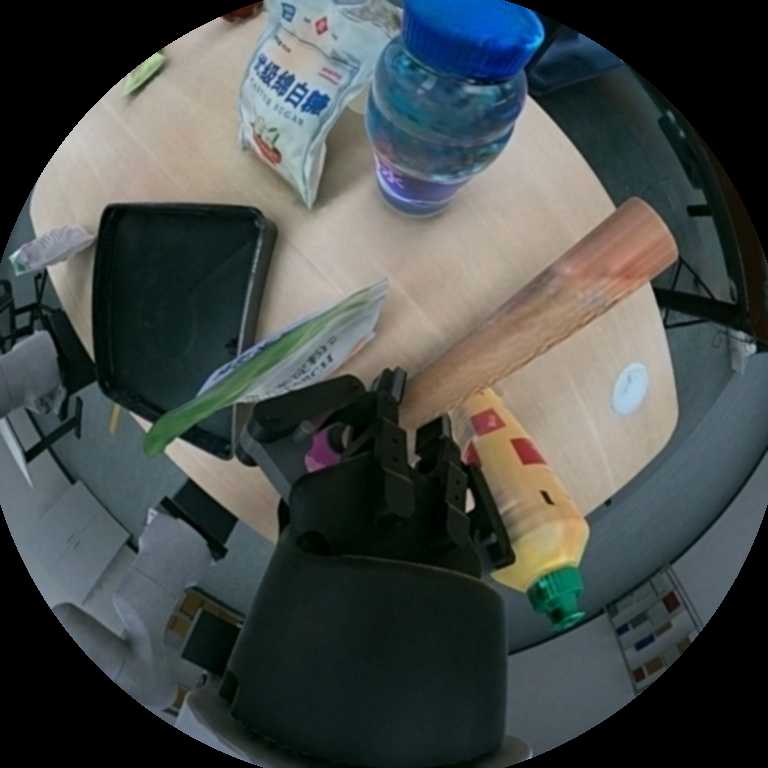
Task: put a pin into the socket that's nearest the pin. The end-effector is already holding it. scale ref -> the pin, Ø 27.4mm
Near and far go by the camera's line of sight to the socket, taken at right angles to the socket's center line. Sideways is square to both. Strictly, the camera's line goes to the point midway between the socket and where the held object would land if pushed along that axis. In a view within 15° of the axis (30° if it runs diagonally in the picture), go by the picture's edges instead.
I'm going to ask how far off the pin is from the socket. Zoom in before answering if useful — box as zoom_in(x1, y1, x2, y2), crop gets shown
zoom_in(310, 370, 470, 530)
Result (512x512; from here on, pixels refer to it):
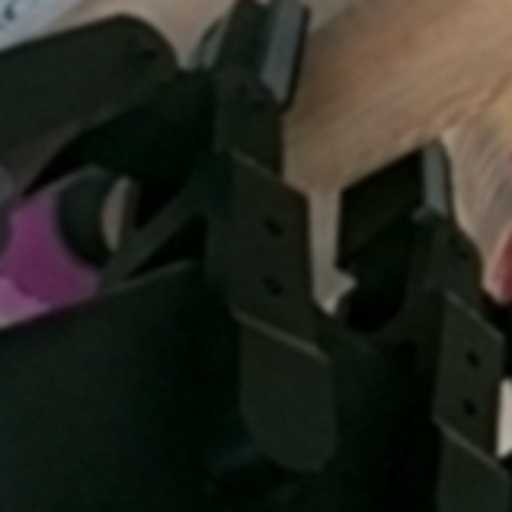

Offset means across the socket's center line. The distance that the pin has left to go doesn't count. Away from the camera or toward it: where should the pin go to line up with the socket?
Toward it

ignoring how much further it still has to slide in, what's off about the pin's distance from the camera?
it's too far

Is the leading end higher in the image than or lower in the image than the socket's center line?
Lower

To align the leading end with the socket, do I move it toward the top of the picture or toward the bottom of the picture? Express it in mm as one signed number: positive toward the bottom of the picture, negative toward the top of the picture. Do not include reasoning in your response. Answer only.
-7.4

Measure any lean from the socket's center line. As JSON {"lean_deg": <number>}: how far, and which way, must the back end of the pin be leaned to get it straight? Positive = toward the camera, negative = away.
{"lean_deg": 4}

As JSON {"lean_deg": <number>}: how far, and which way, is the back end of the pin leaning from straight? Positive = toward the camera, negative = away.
{"lean_deg": -4}
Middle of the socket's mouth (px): (109,218)
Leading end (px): (150,226)
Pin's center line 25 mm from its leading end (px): (198,196)
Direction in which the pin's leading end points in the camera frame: [-0.51, 0.44, 0.74]
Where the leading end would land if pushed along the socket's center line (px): (132,237)
